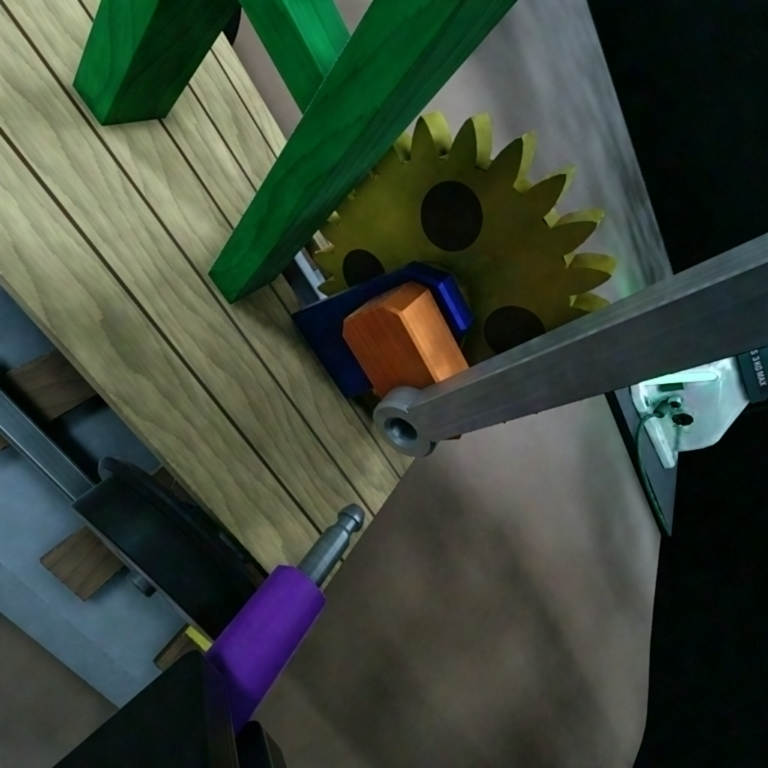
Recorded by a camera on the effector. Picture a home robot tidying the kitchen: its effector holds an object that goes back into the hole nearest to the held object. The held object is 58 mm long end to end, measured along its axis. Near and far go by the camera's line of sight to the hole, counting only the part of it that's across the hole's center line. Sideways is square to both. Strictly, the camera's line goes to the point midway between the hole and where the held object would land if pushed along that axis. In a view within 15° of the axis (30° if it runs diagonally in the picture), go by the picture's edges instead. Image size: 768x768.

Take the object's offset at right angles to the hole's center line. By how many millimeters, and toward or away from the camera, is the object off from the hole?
19 mm away from the camera.
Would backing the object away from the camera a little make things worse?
Yes
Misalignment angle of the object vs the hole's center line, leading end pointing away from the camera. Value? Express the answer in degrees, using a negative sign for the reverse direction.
7.5
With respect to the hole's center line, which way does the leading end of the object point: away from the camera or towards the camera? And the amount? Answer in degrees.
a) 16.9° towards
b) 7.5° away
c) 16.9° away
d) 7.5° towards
b
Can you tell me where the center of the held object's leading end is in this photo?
(357, 510)
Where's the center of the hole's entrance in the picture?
(401, 432)
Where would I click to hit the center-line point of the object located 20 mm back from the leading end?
(300, 586)
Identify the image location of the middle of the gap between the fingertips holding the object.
(173, 764)
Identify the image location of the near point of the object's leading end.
(361, 505)
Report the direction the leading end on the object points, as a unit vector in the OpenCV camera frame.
[0.49, -0.49, 0.73]
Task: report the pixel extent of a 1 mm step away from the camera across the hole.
2.8
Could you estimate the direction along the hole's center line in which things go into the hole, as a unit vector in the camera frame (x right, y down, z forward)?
[0.53, -0.56, 0.63]
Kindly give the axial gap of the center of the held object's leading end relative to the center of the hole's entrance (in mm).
11
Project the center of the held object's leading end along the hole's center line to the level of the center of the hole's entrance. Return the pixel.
(383, 475)
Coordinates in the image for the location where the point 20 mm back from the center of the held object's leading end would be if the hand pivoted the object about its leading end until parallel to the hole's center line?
(297, 589)
